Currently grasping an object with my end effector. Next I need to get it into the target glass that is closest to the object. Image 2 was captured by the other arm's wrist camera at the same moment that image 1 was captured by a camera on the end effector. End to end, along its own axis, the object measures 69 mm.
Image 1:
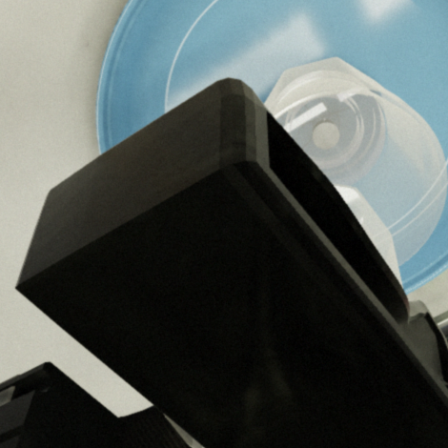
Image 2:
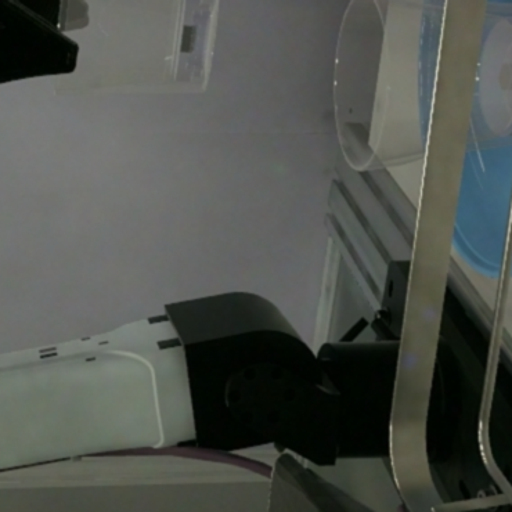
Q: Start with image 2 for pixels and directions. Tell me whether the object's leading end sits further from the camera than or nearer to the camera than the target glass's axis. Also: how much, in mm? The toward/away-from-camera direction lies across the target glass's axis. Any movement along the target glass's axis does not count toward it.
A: 0.1 mm nearer

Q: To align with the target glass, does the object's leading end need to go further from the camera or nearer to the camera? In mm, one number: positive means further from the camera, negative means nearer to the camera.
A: 0.1

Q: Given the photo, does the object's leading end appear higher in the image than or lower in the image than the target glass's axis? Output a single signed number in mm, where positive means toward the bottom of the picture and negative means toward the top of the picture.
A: -20.1

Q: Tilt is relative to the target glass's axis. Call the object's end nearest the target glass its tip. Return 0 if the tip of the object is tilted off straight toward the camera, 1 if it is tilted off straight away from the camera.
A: 0

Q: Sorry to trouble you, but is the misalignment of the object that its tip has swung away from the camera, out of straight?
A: No

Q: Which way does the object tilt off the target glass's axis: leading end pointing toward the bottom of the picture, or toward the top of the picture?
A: Down

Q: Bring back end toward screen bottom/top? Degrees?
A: Toward screen bottom, 7°

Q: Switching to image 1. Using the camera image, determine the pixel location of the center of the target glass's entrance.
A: (340, 194)

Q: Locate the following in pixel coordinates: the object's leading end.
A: (313, 247)

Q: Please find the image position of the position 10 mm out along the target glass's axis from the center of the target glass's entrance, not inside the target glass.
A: (343, 205)

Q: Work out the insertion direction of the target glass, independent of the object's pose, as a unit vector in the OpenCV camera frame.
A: [0.00, -0.55, 0.84]

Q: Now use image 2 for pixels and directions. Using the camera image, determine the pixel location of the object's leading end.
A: (211, 41)

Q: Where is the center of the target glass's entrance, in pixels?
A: (359, 81)

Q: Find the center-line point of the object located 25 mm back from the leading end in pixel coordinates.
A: (156, 36)

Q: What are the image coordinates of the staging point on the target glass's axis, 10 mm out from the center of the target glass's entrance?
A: (337, 82)

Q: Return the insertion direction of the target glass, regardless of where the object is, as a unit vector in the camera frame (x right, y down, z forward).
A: [1.00, -0.03, 0.00]

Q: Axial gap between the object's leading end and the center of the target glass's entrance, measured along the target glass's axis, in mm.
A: 68.0 mm

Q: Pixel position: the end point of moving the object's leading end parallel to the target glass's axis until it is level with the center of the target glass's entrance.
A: (360, 36)

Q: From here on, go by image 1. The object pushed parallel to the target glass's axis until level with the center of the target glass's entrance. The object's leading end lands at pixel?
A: (301, 163)

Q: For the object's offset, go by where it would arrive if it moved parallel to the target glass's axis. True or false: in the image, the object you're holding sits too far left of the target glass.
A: True

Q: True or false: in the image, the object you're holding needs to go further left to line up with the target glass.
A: False
